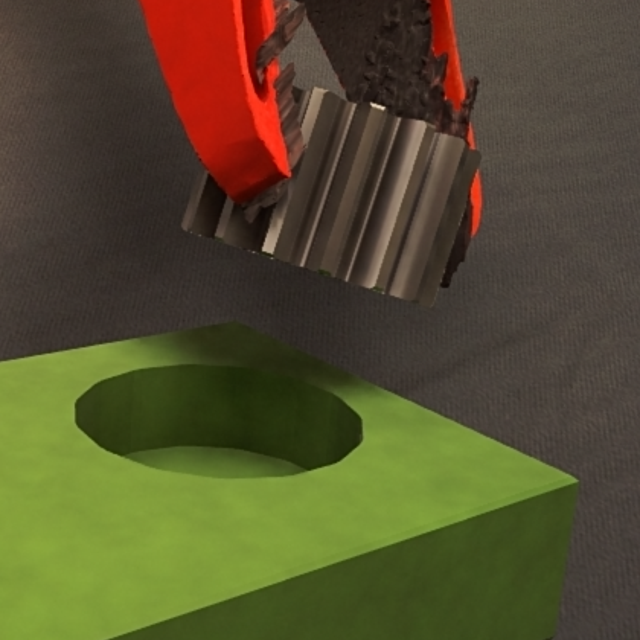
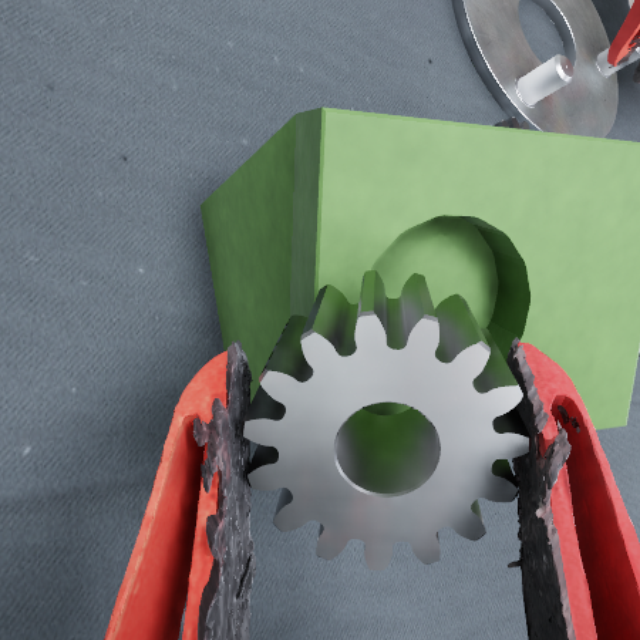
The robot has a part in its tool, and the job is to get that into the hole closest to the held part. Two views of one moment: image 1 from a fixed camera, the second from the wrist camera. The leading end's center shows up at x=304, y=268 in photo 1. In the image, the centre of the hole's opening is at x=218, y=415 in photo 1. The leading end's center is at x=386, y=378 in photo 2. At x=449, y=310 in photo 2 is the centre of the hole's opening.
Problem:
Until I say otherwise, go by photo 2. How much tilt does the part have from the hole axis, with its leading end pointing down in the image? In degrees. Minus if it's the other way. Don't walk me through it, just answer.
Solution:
-1
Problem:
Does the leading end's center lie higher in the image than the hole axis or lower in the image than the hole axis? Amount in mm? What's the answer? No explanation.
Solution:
lower, 5.9 mm
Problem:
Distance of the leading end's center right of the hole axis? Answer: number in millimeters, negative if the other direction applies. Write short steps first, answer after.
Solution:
Leading end at x=386, y=378, hole at x=449, y=310
Gap along the axis ≈ 18.6 mm
Pushed straight in, it lands at x=356, y=347
Its miss has a component of 93.8 px left
Scale that way ≈ 4.17 px/mm
Offset = 93.8 / 4.17 = 22.5 mm
Answer: -22.5
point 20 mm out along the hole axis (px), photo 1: x=226, y=288
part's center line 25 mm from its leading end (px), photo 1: x=351, y=121
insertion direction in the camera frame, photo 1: [-0.05, 0.96, 0.27]
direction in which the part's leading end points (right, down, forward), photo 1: [-0.30, 0.95, 0.04]
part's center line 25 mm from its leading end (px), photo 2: x=387, y=448
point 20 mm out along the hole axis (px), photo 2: x=494, y=336
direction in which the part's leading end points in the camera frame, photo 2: [-0.04, -0.26, 0.96]
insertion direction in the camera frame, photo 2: [-0.38, -0.23, 0.90]
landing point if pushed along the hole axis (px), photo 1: x=295, y=375
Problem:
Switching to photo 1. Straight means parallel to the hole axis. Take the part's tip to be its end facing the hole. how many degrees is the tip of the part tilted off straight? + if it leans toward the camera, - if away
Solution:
+15°
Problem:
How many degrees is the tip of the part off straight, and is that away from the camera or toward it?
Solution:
15°, toward the camera
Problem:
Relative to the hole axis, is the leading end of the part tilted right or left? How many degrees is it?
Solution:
left, 13°
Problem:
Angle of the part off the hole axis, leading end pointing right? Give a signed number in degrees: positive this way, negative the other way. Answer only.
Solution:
-13
